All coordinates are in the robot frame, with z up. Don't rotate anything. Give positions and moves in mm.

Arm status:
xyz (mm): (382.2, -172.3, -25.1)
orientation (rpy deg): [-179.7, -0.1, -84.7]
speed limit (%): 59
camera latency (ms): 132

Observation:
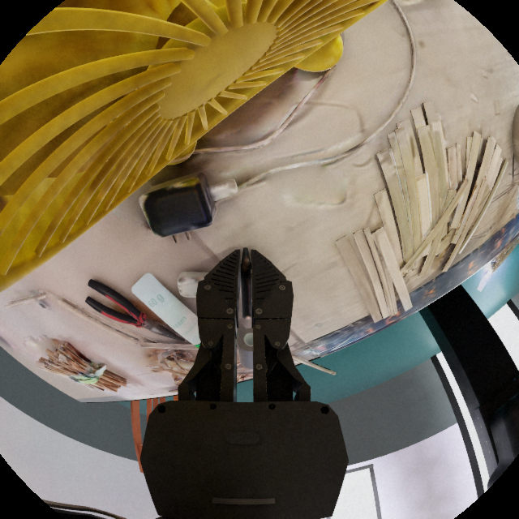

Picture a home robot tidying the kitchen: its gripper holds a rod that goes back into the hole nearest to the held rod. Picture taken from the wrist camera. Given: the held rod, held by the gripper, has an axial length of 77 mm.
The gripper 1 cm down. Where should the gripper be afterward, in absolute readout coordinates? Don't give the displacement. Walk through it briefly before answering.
Now at (382.2, -172.3, -25.1)
Move by (0.0, 0.0, -10.0)
x: 382.2 + 0.0 = 382.2
y: -172.3 + 0.0 = -172.3
z: -25.1 - 10.0 = -35.1
Final answer: (382.2, -172.3, -35.1)
